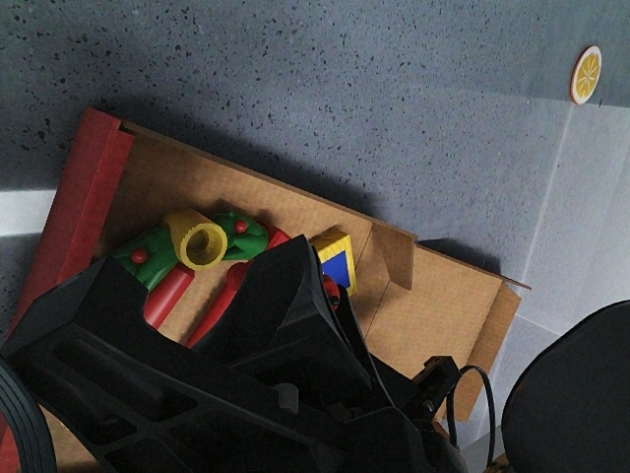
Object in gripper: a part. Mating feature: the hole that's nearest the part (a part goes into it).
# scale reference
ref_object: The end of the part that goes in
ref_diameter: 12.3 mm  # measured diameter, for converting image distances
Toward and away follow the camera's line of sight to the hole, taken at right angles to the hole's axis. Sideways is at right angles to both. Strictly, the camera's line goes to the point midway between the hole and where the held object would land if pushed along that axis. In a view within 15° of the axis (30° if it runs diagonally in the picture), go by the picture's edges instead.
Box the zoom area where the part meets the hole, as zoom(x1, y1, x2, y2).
zoom(130, 200, 260, 330)
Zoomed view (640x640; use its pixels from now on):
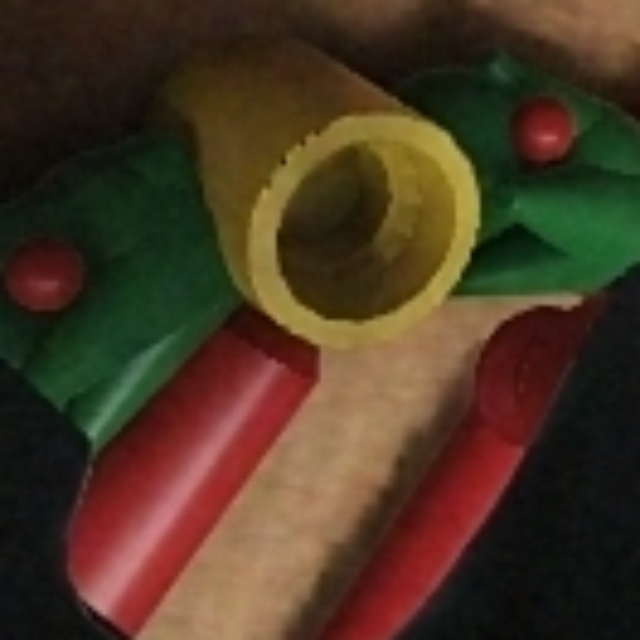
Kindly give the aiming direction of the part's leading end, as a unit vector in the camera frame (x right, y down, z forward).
[-0.70, -0.09, 0.71]
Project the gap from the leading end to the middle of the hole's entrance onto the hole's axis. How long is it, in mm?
32.2 mm
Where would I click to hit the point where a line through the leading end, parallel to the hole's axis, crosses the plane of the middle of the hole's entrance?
[360, 247]
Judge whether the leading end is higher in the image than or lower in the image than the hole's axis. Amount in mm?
Lower, 1.7 mm
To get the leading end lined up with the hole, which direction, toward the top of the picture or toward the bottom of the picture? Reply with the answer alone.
Up
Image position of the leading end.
[529, 374]
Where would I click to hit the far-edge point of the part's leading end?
[576, 407]
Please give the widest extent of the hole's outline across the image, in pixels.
198 px
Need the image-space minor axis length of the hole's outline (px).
163 px
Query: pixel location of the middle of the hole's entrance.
[368, 230]
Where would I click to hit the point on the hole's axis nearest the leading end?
[538, 356]
